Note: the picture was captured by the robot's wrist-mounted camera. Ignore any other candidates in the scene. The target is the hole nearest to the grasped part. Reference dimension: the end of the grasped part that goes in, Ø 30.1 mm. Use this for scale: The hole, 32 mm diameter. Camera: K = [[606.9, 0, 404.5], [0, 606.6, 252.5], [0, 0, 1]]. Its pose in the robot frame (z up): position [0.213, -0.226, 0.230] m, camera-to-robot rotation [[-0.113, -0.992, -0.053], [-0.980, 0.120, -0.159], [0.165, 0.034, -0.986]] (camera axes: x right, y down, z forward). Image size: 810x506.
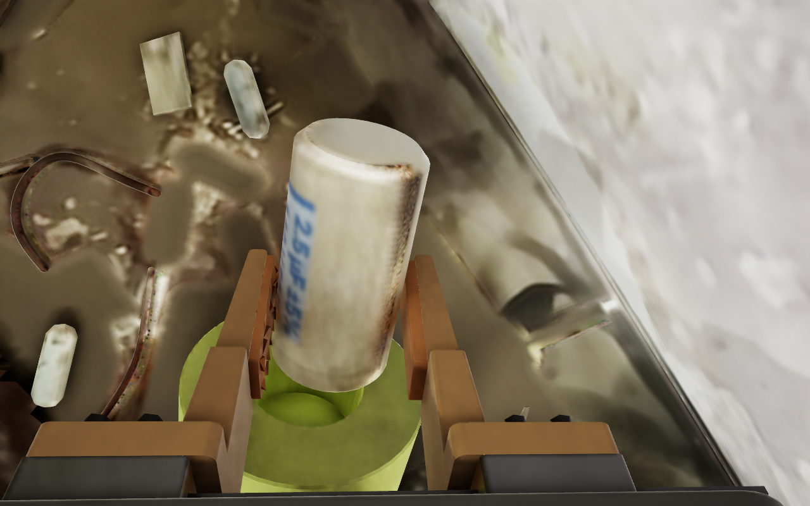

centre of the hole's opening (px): (307, 380)
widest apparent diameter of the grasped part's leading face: 116 px
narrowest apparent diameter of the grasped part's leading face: 77 px
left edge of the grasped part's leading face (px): (271, 343)
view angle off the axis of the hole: 43.1 deg
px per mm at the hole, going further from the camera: 2.7
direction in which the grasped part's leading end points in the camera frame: [-0.21, 0.84, 0.50]
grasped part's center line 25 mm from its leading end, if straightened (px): (344, 277)
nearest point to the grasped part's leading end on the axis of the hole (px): (315, 335)
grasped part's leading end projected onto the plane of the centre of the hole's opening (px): (320, 398)
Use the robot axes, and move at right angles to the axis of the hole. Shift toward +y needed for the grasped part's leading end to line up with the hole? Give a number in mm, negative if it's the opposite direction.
2.9
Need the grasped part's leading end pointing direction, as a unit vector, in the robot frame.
[-0.84, 0.22, -0.50]
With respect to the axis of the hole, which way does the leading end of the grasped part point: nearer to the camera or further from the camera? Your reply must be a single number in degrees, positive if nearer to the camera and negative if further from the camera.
3.3
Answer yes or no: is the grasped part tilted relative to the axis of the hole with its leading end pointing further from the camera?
no
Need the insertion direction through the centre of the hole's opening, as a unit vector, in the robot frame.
[-0.81, 0.22, -0.55]
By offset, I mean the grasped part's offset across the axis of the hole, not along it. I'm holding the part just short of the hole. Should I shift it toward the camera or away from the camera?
I should shift it away from the camera.
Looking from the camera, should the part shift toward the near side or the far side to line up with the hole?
Far side
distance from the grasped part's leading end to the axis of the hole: 7.1 mm
